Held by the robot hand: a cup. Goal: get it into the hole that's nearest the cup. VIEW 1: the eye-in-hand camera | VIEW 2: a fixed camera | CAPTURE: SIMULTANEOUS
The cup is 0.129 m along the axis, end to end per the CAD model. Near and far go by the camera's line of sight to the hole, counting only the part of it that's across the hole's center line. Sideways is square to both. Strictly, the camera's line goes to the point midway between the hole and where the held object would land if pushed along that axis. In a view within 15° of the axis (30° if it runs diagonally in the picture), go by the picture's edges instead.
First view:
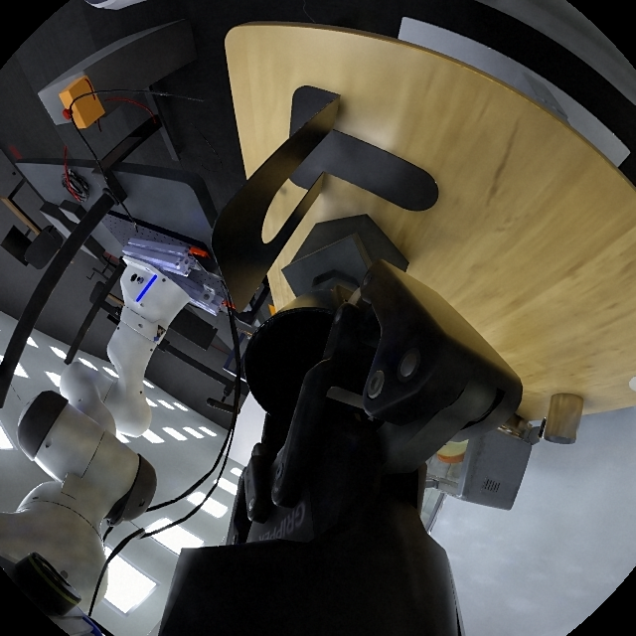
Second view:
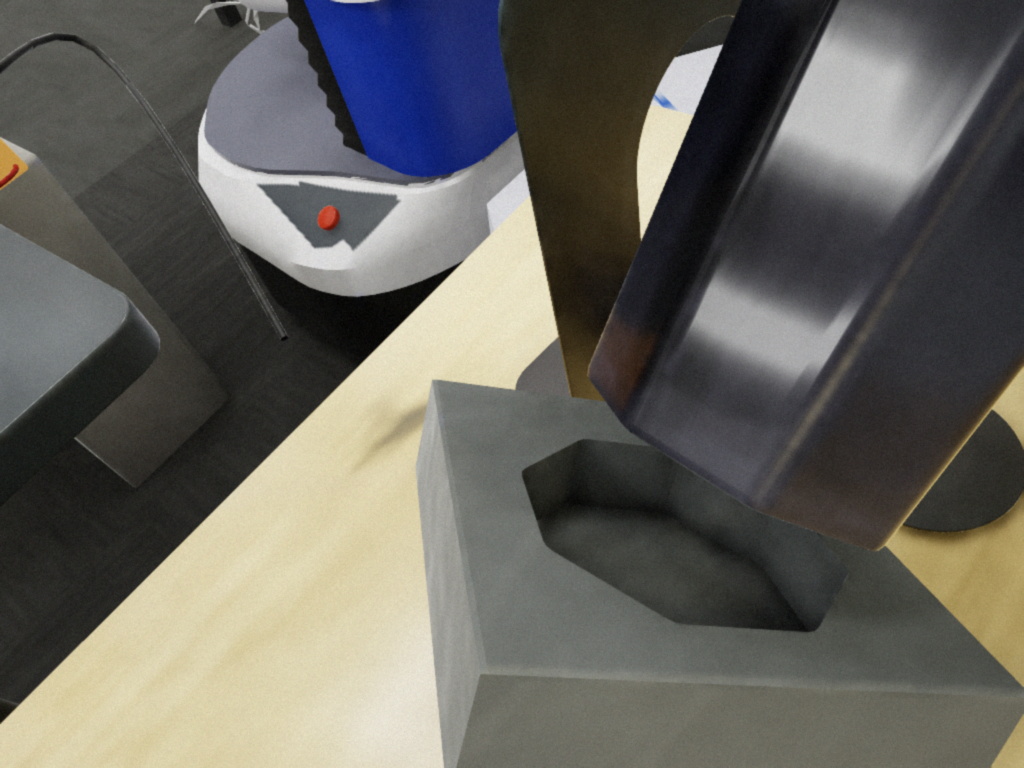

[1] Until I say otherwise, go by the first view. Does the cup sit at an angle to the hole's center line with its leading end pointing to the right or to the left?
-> Left
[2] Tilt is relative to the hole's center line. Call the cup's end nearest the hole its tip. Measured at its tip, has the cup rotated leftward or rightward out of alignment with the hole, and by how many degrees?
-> Leftward, 10°
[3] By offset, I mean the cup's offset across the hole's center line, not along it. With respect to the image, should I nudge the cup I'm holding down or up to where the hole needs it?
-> up
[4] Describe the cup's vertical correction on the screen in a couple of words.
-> Move it up
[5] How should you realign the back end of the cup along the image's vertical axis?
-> Tilt it down
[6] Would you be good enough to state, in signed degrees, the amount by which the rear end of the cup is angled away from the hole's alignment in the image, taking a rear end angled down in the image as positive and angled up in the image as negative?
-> -9°
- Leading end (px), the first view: (336, 306)
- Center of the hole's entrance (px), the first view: (336, 298)
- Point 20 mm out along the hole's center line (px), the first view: (330, 306)
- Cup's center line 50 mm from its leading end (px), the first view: (330, 325)
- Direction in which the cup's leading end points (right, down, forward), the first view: [0.15, -0.33, 0.93]
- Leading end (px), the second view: (734, 451)
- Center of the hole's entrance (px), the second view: (680, 520)
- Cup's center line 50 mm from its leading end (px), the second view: (897, 168)
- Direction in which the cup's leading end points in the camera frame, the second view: [-0.41, 0.87, 0.27]
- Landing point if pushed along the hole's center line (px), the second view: (704, 531)
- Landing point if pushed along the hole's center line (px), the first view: (340, 299)
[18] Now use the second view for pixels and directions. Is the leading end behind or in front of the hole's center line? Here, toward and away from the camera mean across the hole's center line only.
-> In front
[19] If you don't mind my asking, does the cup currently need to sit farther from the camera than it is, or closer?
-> farther
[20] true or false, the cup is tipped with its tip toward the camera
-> true
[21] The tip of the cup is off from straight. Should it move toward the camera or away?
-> away
